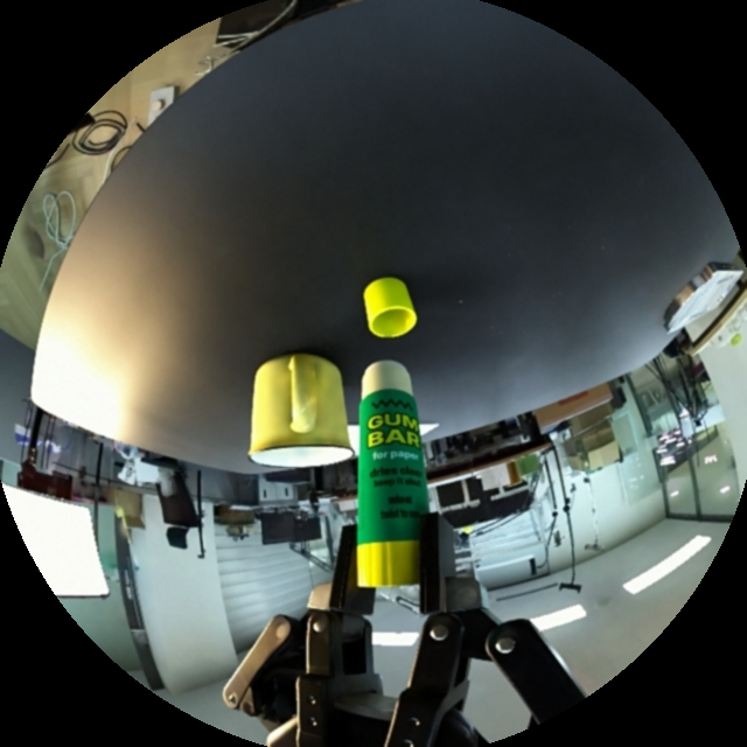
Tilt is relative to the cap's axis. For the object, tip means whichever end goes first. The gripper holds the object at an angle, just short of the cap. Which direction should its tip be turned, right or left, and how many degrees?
Left, 4 degrees
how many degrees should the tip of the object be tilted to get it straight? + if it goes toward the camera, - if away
+17°
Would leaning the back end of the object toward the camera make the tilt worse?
Yes
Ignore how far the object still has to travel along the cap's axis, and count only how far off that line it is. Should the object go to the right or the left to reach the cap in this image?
The right
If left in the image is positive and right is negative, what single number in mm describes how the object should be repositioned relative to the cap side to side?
-11 mm
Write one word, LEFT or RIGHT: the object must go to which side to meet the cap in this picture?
RIGHT
